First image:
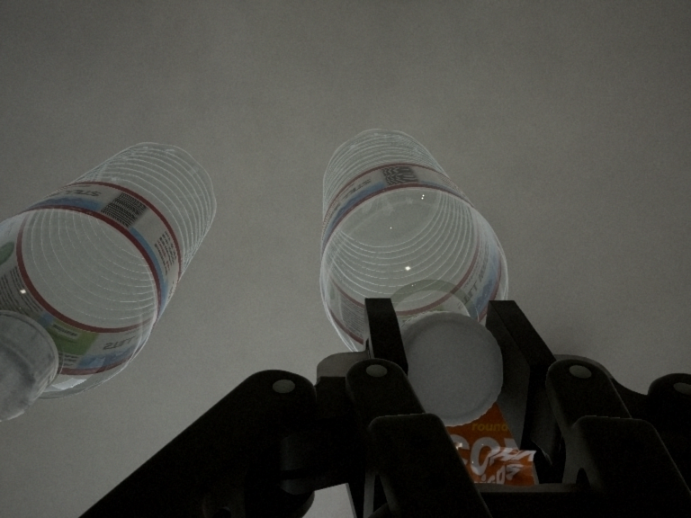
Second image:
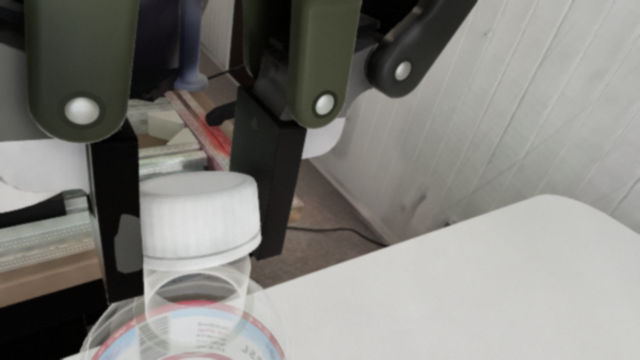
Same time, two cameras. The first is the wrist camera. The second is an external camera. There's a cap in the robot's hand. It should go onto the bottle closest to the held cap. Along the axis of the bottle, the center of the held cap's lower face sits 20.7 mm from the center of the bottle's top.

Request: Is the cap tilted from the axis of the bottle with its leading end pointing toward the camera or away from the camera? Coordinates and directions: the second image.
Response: Toward

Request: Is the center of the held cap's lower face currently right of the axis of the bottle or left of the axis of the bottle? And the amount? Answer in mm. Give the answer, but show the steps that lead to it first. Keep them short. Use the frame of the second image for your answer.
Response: Leading end at (198, 243), bottle at (196, 299)
Gap along the axis ≈ 20.7 mm
Pushed straight on, it lands at (195, 301)
Its miss has a component of 1.3 px left
Scale that way ≈ 4.06 px/mm
Offset = 1.3 / 4.06 = 0.3 mm
Final answer: 0.3 mm left

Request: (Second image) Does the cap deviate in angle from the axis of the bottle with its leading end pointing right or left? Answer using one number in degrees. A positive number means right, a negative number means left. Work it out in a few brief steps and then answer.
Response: Leading end at (198, 243)
10 mm back along its center line: (194, 201)
If it were straight, that would be at (200, 209)
The difference has a component of 7.1 px left
At about 4.79 px/mm, that's 7.1 / 4.79 = 1.5 mm
Its rear end leans asin(1.5 / 10) = 9° that way, so its leading end points right
Final answer: 9
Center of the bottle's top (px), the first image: (428, 327)
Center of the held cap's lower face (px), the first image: (438, 364)
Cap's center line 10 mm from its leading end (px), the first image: (445, 367)
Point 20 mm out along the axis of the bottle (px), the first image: (440, 361)
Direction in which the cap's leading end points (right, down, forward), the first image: [-0.03, 0.08, 1.00]
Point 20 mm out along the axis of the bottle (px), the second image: (200, 243)
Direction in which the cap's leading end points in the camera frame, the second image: [0.03, 0.97, 0.23]
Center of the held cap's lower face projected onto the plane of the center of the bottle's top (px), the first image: (427, 328)

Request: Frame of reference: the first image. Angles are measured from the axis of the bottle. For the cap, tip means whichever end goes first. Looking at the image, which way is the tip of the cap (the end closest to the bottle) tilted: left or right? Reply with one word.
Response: left

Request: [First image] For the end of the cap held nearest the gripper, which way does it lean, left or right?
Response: right
